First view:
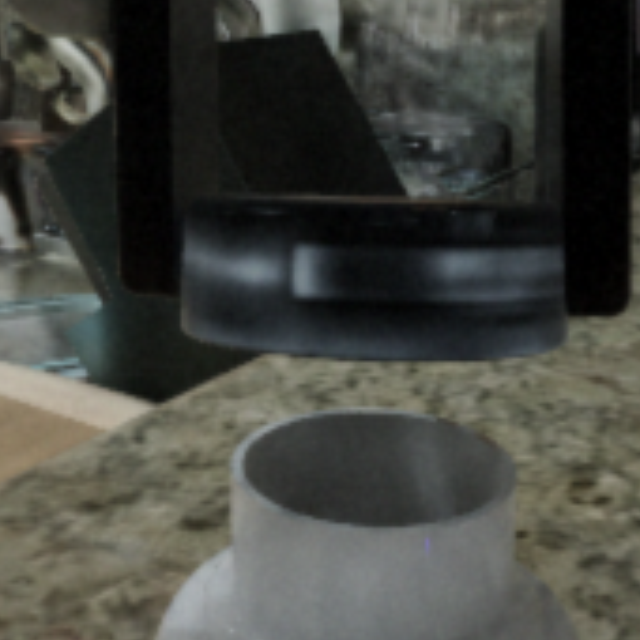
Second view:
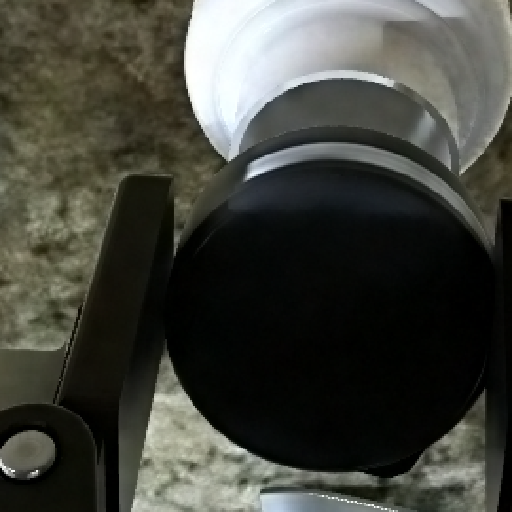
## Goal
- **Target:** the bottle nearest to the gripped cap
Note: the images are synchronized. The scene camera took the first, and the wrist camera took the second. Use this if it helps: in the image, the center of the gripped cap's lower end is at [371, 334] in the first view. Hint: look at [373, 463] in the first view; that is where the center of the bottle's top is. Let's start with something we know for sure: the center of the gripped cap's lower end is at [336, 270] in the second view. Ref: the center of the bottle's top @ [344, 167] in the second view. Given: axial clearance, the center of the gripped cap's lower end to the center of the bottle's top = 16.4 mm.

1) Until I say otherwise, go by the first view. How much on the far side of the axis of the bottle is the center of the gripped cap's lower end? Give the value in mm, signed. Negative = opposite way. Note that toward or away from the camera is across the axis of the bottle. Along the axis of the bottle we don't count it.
-3.6

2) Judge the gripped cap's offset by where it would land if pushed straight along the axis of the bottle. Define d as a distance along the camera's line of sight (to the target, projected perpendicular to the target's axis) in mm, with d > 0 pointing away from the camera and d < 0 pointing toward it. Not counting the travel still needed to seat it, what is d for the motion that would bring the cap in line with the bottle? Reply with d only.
3.6

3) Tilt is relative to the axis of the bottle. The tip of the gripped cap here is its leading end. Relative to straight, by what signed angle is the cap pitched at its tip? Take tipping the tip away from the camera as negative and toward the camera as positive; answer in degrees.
+12.0°

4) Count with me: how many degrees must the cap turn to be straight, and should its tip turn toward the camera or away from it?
12.0 degrees, away from the camera.
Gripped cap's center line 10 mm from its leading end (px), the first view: [373, 239]
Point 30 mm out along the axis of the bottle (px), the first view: [378, 201]
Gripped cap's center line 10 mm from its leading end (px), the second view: [333, 313]
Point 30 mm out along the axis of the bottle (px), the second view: [335, 326]
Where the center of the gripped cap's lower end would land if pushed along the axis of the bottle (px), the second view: [341, 189]
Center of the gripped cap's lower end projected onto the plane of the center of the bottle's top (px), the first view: [368, 477]
